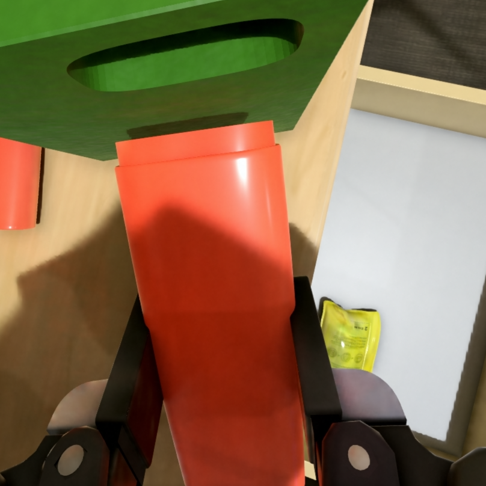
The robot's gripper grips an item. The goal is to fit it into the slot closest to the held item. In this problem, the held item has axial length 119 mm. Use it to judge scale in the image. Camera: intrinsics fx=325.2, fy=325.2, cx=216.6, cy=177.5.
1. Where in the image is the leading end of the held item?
(193, 131)

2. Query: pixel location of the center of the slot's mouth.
(186, 60)

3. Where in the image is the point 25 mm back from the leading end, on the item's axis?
(207, 224)

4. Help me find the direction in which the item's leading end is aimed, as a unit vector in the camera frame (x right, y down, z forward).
[-0.14, -0.98, -0.14]

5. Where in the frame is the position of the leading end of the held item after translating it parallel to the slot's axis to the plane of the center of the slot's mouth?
(189, 100)

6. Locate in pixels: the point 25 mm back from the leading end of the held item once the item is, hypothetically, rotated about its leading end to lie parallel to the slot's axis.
(207, 227)

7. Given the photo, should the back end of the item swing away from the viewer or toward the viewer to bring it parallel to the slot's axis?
toward

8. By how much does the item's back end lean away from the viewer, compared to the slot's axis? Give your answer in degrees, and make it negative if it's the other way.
12

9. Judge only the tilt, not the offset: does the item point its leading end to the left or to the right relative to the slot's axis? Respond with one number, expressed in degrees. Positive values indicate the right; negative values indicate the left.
0

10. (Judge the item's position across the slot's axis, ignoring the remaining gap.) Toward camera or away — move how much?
23.3 mm toward the camera.

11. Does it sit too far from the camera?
Yes.
